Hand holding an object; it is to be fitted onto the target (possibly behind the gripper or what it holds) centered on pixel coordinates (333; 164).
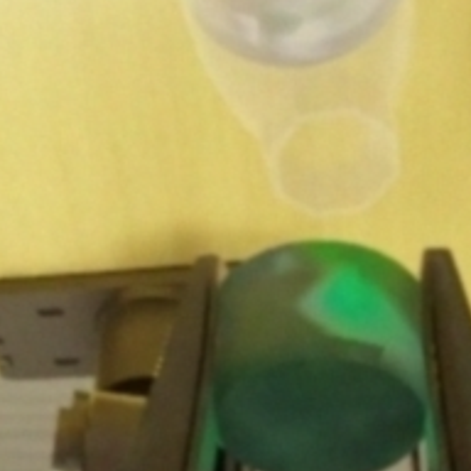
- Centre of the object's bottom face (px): (319, 323)
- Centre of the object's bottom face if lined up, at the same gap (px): (364, 326)
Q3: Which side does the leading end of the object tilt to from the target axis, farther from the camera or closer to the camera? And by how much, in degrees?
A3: Farther, 1.2°
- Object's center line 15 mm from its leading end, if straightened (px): (330, 405)
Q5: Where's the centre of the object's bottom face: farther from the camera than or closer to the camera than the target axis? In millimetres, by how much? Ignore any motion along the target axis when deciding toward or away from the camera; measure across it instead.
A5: Closer, 2.0 mm
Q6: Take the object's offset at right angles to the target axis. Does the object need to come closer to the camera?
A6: No.
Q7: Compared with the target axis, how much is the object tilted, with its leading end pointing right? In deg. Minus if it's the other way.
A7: +4.9
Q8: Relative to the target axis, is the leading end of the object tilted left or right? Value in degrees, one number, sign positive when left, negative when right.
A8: -4.9
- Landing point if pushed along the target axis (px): (296, 161)
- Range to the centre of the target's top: 15.5 cm
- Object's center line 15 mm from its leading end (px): (320, 405)
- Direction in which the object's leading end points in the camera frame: [0.01, -0.61, 0.79]
